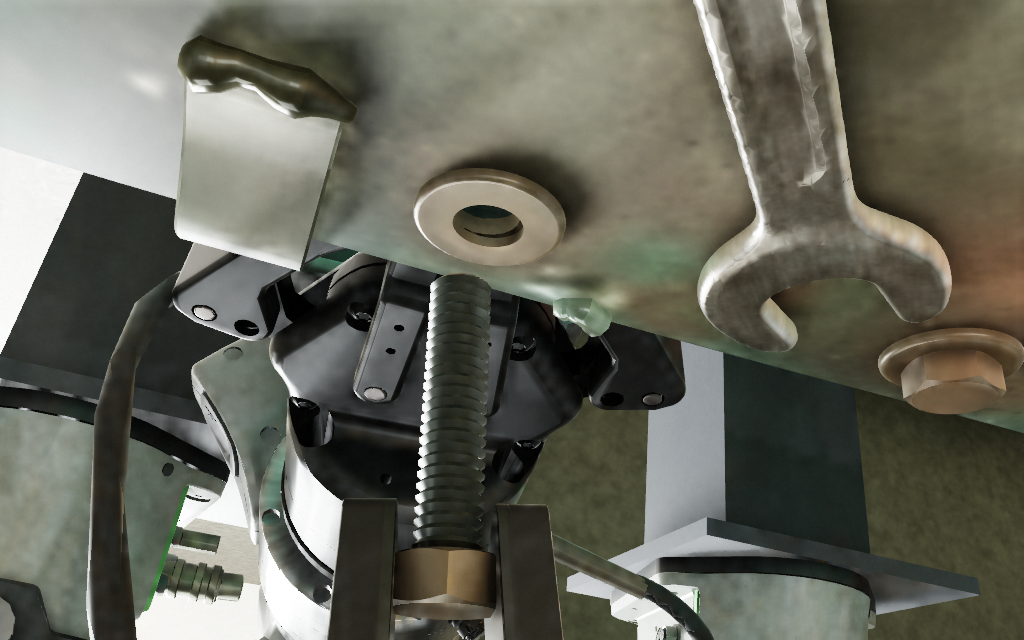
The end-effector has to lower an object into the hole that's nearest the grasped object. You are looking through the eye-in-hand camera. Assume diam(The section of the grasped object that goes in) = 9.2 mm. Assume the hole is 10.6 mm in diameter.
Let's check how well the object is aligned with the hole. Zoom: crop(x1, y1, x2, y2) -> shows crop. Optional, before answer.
crop(280, 170, 680, 570)
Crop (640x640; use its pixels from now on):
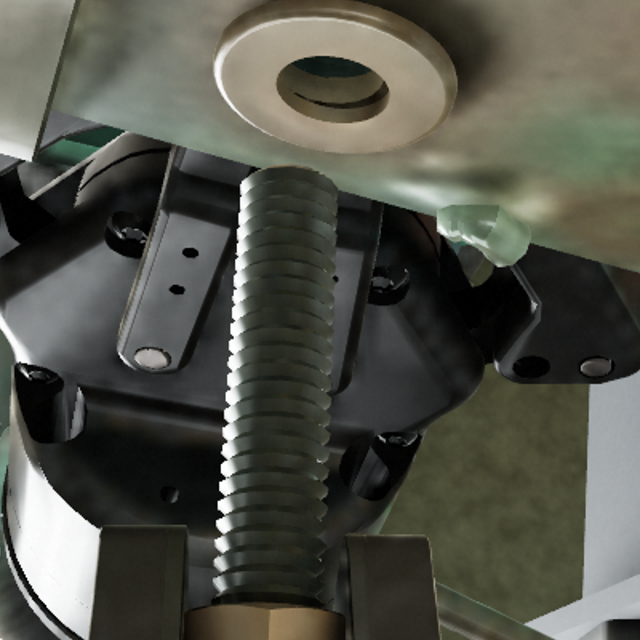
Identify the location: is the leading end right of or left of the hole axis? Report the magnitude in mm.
left, 3 mm
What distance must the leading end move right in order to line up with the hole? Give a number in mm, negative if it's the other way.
3
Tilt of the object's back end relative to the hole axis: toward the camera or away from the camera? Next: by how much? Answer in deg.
away, 0.9 degrees
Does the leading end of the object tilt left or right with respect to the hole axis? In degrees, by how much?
left, 5.5 degrees
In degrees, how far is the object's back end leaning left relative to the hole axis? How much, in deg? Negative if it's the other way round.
-5.5
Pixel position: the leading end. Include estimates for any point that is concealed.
(290, 184)
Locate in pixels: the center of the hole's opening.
(333, 90)
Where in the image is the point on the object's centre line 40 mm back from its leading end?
(266, 621)
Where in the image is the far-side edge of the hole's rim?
(327, 121)
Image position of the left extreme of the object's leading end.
(240, 180)
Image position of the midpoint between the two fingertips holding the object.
(263, 602)
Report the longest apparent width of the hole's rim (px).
114 px
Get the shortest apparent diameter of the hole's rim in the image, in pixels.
66 px
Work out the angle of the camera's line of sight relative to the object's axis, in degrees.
60.2 degrees
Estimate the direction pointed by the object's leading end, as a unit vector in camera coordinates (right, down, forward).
[0.02, -0.89, 0.46]
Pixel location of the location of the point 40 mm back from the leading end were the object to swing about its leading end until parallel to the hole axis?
(218, 615)
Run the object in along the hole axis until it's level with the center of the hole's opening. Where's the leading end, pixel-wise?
(306, 84)
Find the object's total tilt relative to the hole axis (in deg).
5.6 degrees
